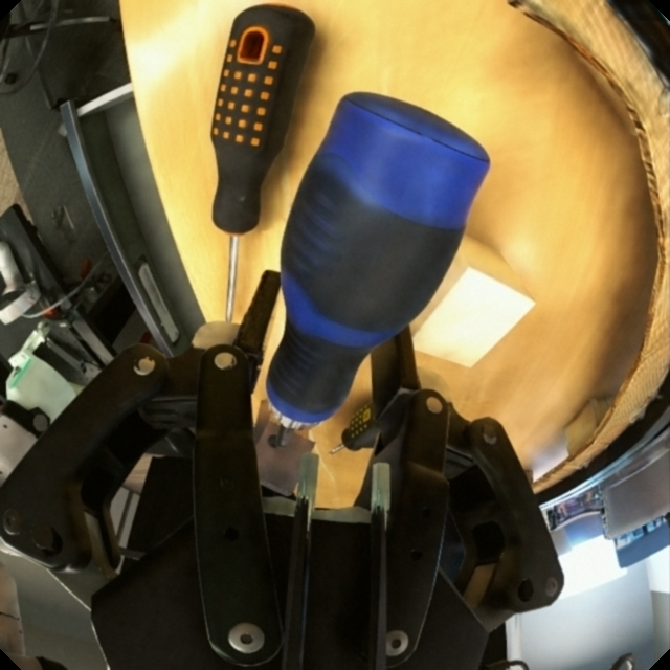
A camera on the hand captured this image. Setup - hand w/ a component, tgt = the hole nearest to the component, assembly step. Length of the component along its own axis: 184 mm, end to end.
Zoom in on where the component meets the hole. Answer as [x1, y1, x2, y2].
[220, 370, 330, 480]
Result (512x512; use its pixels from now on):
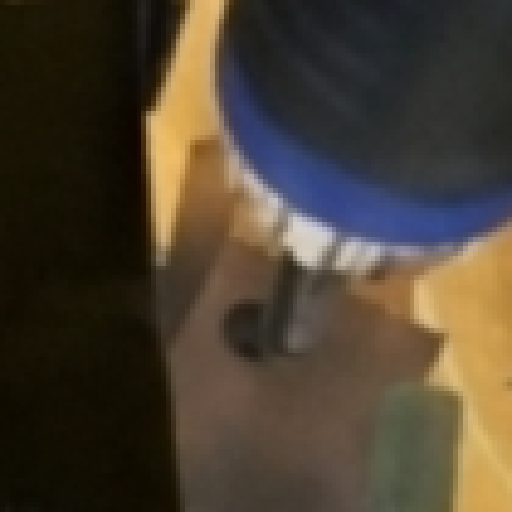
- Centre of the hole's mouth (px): (253, 331)
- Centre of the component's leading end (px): (290, 331)
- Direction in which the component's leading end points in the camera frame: [-0.28, 0.60, 0.75]
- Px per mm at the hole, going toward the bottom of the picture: 6.5
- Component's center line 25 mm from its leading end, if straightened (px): (308, 291)
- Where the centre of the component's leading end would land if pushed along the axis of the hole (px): (279, 356)
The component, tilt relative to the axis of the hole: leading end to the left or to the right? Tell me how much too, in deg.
3° left
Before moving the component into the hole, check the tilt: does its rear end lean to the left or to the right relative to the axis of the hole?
Right
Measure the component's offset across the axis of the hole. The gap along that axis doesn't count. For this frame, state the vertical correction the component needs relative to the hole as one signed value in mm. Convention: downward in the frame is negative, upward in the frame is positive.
+3.4 mm
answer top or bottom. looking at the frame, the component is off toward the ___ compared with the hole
bottom
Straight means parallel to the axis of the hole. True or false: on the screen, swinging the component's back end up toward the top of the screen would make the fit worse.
True
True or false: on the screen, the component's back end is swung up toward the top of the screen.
True
